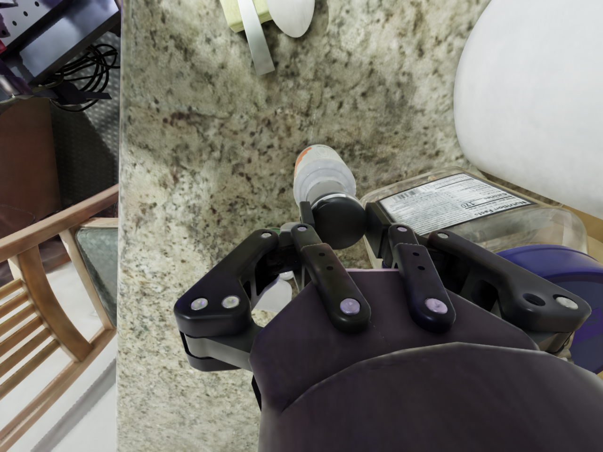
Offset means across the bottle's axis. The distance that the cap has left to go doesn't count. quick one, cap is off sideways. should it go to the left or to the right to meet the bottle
to the left

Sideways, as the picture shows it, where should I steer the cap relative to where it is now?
Further left

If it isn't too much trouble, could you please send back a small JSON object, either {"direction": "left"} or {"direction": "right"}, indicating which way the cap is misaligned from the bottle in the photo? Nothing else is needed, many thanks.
{"direction": "right"}

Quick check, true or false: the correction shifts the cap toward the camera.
True

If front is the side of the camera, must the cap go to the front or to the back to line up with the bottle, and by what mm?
To the front, 10.3 mm.

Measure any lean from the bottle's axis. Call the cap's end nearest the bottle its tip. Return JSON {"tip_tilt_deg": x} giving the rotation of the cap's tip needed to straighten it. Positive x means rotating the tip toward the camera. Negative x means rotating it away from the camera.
{"tip_tilt_deg": -5}
